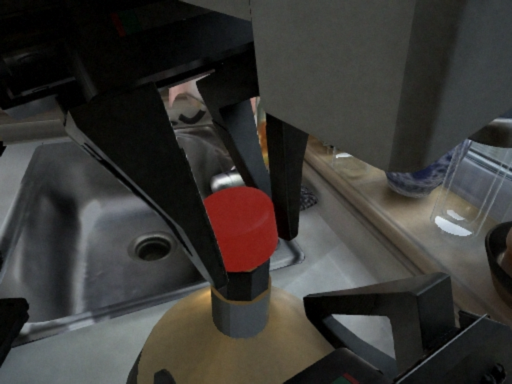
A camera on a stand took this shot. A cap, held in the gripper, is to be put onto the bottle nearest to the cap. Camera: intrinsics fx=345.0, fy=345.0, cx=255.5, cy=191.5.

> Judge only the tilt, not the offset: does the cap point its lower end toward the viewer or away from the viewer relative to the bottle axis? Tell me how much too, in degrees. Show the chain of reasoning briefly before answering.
If it were straight, the cap would be seen about 49° from end-on
It's seen about 46° from end-on
Its top leans 49 - 46 = 3° toward the viewer, so its lower end points away from the viewer
Final answer: 3° away
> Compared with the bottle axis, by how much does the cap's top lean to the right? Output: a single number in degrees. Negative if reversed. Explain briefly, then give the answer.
Lower end at [241, 244]
20 mm back along its center line: [232, 208]
If it were straight, that would be at [241, 205]
The difference has a component of 8.9 px to the left
At about 2.55 px/mm, that's 8.9 / 2.55 = 3.5 mm
Its top leans asin(3.5 / 20) = 10° that way, so its lower end points to the right
Final answer: -10
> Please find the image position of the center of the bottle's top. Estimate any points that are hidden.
[241, 252]
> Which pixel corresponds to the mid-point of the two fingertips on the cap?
[253, 257]
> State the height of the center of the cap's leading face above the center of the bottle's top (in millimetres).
4.6
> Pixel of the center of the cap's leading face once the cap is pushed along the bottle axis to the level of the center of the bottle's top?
[241, 252]
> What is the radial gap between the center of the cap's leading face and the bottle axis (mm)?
0.1
